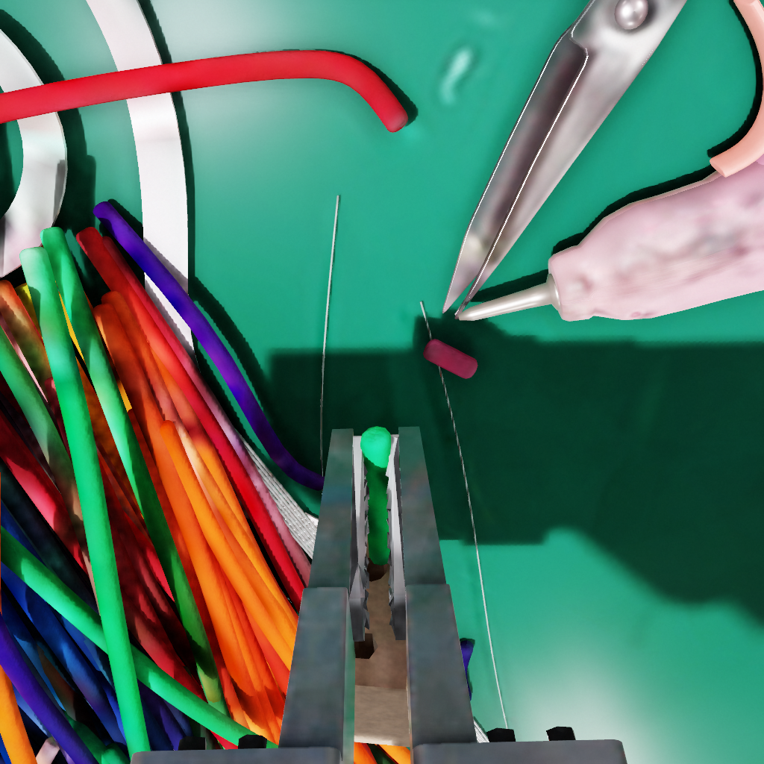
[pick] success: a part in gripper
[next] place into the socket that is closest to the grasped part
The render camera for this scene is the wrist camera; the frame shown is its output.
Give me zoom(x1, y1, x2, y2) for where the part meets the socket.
zoom(310, 450, 450, 590)
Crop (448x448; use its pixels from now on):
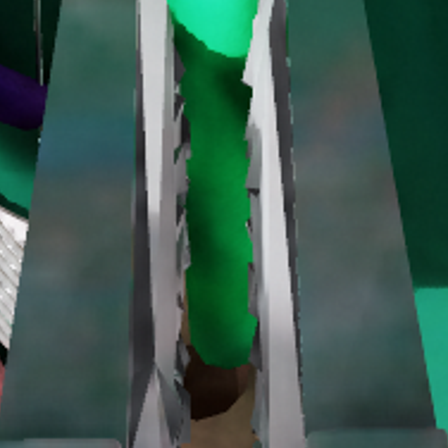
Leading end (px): (232, 342)
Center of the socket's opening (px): (202, 378)
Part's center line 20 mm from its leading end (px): (223, 186)
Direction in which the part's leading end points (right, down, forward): [0.03, 0.73, 0.68]
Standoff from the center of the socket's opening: 1 mm
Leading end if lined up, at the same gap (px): (201, 370)
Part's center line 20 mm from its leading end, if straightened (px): (218, 184)
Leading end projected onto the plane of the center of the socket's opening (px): (232, 350)
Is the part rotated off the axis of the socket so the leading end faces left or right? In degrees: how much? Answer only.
1° left
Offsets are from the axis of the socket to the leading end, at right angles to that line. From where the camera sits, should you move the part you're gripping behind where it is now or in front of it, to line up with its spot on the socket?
In front
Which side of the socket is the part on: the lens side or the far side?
the far side
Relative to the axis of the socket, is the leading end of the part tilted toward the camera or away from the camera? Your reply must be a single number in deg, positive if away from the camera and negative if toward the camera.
0
